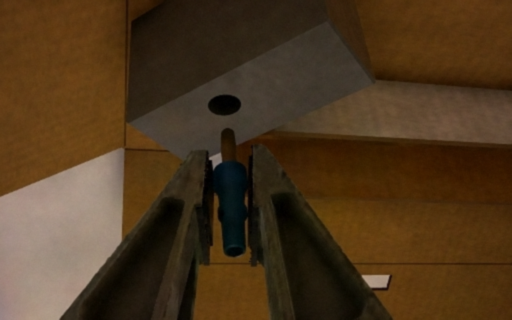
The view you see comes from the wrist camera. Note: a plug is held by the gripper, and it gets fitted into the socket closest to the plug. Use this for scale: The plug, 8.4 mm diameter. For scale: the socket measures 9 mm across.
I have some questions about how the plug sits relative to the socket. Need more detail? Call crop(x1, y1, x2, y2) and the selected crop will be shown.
crop(130, 70, 340, 280)
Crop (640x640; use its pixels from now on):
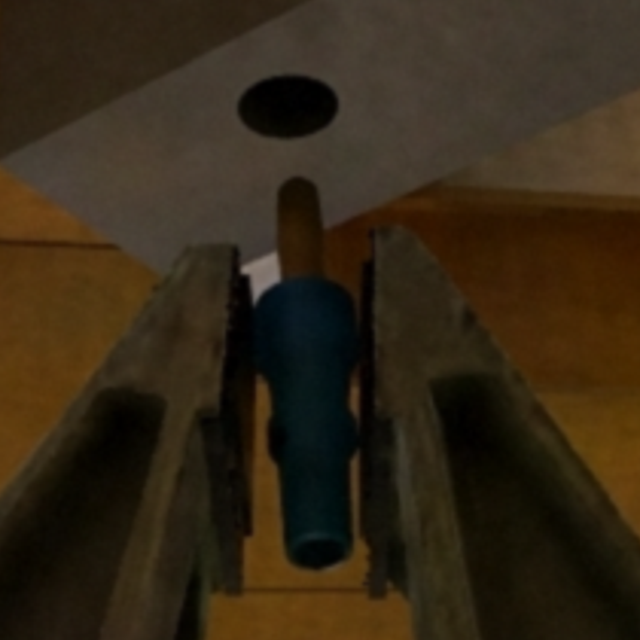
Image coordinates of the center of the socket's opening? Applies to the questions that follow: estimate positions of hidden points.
[288, 107]
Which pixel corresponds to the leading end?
[297, 184]
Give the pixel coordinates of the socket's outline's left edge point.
[237, 111]
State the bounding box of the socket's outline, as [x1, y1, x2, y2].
[237, 74, 338, 138]
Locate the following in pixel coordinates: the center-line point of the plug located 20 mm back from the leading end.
[307, 355]
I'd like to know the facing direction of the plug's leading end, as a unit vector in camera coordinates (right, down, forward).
[-0.08, -0.72, 0.69]
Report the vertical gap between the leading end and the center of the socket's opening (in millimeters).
7
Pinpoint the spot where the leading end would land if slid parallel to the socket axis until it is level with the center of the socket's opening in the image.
[292, 120]
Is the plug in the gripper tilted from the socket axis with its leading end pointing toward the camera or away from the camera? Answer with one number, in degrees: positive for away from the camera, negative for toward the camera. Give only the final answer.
10
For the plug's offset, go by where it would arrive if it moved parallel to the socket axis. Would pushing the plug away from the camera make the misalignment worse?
Yes
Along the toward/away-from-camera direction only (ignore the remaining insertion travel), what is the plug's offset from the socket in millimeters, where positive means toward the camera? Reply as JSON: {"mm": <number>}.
{"mm": -2}
